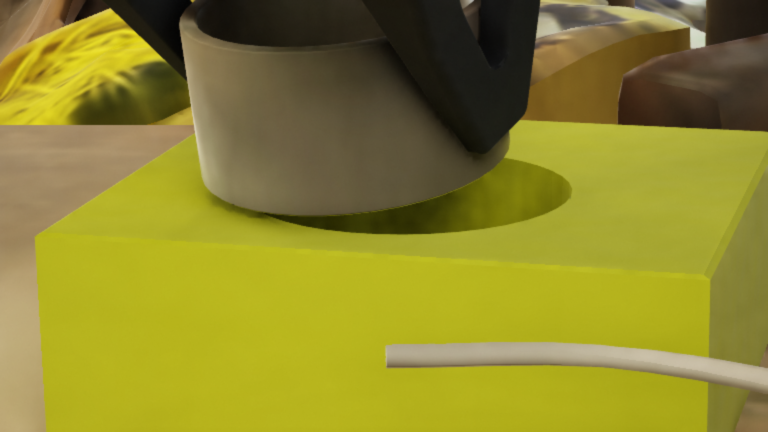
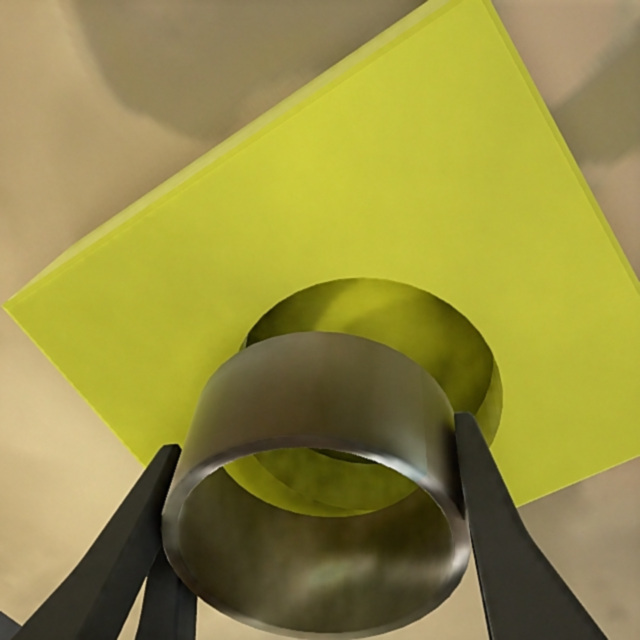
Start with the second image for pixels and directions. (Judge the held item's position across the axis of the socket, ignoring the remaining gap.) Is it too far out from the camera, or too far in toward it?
Too far out from the camera, 6 mm.

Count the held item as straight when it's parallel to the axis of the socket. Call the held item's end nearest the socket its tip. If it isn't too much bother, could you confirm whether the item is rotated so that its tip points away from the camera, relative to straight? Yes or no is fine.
No

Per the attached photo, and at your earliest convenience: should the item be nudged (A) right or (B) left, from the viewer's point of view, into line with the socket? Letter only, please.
A

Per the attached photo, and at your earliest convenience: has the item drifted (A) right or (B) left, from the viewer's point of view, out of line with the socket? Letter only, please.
B

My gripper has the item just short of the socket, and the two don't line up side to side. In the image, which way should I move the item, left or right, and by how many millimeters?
Right, 7 mm

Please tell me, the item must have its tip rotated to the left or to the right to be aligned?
To the right.

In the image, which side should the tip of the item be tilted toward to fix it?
Right
